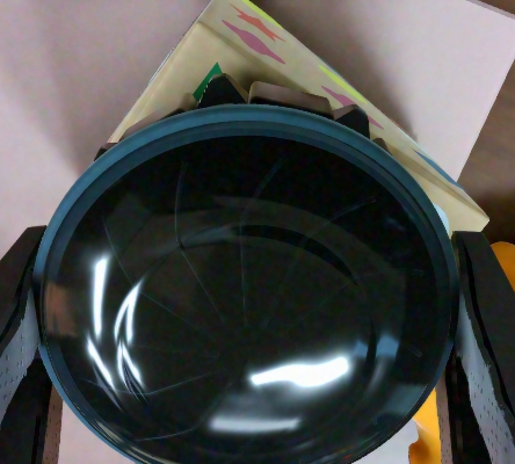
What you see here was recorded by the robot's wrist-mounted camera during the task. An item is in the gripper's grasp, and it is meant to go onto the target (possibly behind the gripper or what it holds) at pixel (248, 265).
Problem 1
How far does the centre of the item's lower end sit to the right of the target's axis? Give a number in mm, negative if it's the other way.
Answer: 0.5

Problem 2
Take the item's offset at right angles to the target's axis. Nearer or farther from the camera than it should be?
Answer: nearer
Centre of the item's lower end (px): (251, 247)
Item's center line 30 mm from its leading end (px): (246, 346)
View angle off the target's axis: 23°
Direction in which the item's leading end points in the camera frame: [-0.01, -0.36, 0.93]
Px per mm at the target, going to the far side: 5.7
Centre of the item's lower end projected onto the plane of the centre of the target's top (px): (251, 234)
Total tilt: 1°
